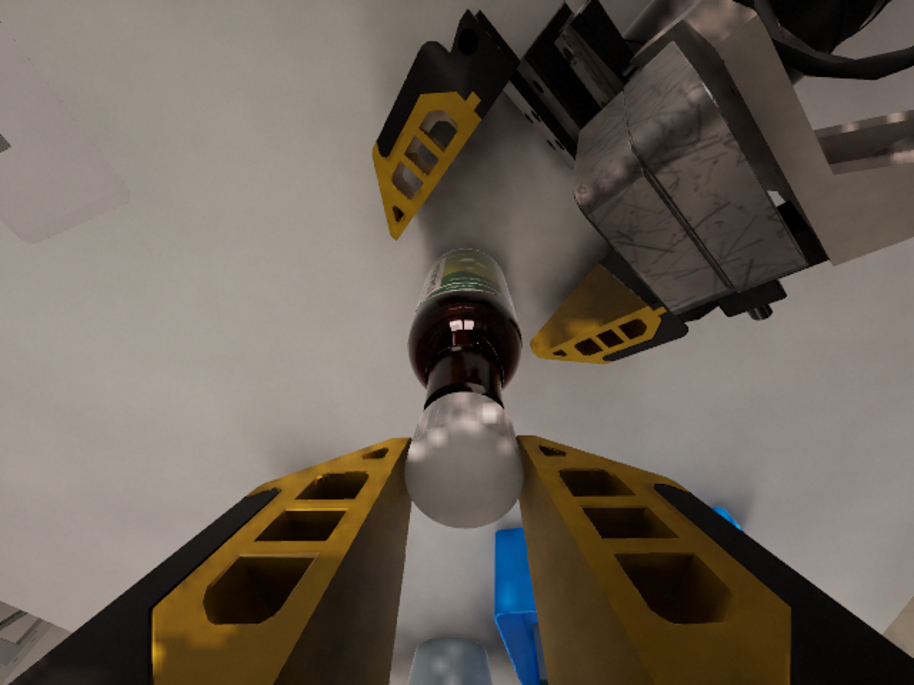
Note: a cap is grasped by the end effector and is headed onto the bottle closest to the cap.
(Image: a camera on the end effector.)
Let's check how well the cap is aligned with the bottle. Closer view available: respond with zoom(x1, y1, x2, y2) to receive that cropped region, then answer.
zoom(360, 310, 600, 550)
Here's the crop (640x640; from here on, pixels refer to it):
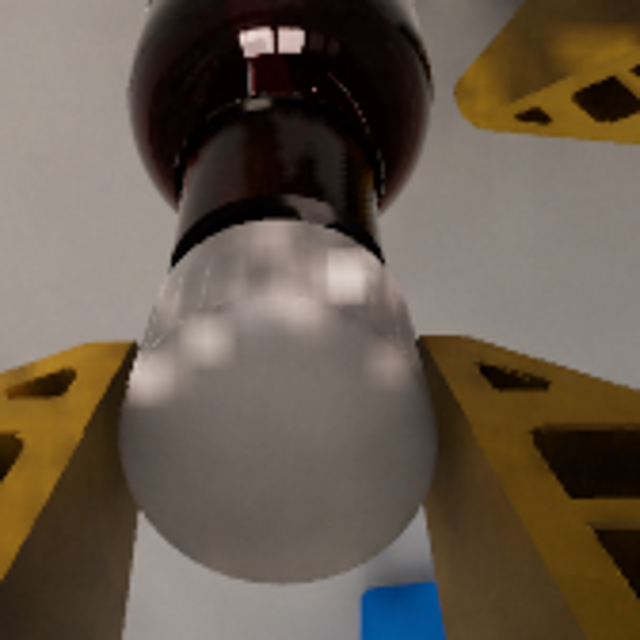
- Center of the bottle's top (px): (277, 280)
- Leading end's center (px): (279, 343)
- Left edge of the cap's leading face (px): (148, 340)
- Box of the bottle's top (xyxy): [168, 194, 386, 356]
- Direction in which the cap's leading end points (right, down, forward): [0.04, -0.21, 0.98]
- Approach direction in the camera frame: [0.03, -0.51, 0.86]
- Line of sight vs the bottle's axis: 43.4 degrees
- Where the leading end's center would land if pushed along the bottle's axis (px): (280, 297)
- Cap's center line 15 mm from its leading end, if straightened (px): (279, 461)

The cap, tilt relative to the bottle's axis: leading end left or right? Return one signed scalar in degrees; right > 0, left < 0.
0.6

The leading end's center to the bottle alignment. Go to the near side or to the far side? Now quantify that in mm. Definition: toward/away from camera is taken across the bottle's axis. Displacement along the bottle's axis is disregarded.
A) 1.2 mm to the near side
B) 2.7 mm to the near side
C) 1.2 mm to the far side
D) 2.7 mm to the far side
B

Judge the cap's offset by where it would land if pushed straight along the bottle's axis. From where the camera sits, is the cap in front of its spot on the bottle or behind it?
behind

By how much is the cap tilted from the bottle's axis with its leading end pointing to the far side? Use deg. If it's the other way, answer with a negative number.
18.5

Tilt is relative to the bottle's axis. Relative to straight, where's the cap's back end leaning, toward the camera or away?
It's leaning toward the camera.
